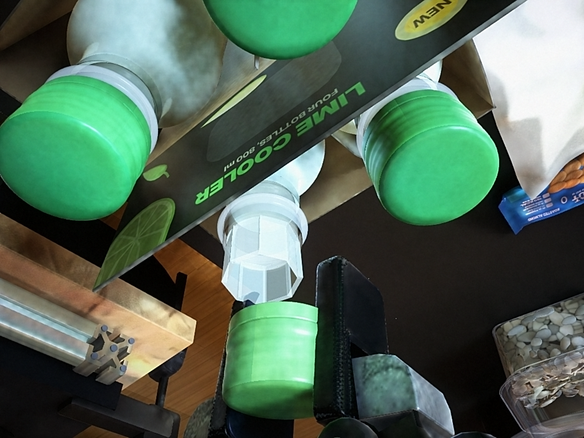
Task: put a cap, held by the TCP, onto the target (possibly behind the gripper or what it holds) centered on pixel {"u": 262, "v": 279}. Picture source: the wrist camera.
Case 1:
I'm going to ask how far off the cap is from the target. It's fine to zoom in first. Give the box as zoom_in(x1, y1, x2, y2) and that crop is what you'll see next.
zoom_in(220, 188, 470, 438)
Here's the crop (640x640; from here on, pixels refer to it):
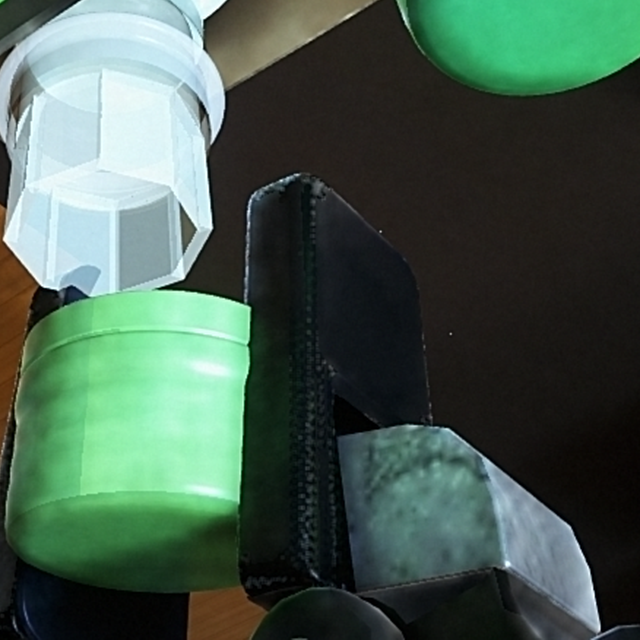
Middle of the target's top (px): (107, 234)
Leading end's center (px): (162, 358)
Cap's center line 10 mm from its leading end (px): (158, 465)
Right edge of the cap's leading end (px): (301, 363)
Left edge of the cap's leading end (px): (24, 353)
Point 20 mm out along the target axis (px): (105, 407)
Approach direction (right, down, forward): [-0.05, -0.62, 0.78]
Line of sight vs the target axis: 47.0°
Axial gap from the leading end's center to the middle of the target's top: 12.2 mm
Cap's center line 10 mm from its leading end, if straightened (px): (166, 455)
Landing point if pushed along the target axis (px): (158, 259)
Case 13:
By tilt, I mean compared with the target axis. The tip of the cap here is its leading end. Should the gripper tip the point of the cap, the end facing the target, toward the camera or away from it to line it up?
Away from it
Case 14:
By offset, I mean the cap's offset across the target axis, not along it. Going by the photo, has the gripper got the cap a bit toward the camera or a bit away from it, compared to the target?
A bit away from the camera, 4.0 mm.
